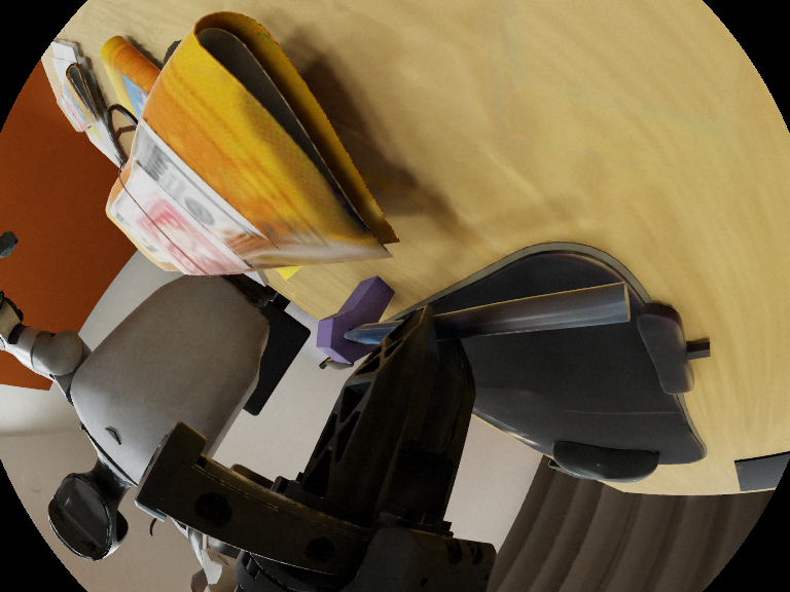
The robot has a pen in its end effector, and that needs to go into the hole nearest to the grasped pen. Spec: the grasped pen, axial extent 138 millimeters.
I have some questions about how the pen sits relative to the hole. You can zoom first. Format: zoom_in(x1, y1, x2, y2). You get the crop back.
zoom_in(280, 270, 390, 380)
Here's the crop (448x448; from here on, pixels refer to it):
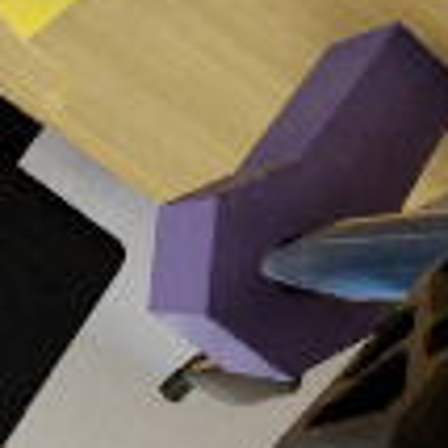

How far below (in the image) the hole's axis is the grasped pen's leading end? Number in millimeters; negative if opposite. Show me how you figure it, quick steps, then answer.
Leading end at (274, 265), hole at (300, 267)
Gap along the axis ≈ 1.6 mm
Pushed straight in, it lands at (269, 265)
Its miss has a component of 2.7 px toward the top of the picture
Scale that way ≈ 7.07 px/mm
Offset = 2.7 / 7.07 = 0.4 mm
Final answer: -0.4

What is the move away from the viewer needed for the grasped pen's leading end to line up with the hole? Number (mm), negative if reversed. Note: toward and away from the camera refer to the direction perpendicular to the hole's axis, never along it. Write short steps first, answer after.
Leading end at (274, 265), hole at (300, 267)
Gap along the axis ≈ 1.6 mm
Pushed straight in, it lands at (269, 265)
Its miss has a component of 31.2 px toward the viewer
Scale that way ≈ 6.31 px/mm
Offset = 31.2 / 6.31 = 4.9 mm
Final answer: 4.9

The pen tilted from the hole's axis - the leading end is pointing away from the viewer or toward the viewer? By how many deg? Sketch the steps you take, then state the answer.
Leading end at (274, 265)
30 mm back along its center line: (393, 253)
If it were straight, that would be at (386, 262)
The difference has a component of 7.5 px away from the viewer
At about 7.22 px/mm, that's 7.5 / 7.22 = 1.0 mm
Its back end leans asin(1.0 / 30) = 2° that way, so its leading end points toward the viewer
Final answer: 2° toward

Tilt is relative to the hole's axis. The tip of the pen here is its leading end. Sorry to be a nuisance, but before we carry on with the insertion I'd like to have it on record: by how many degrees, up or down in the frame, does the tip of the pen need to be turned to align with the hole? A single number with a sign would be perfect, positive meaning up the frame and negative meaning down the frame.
+2°

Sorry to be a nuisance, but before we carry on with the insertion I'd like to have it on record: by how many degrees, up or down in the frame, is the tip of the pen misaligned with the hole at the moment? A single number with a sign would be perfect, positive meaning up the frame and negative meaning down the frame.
-2°

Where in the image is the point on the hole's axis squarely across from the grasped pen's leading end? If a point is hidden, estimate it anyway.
(305, 267)
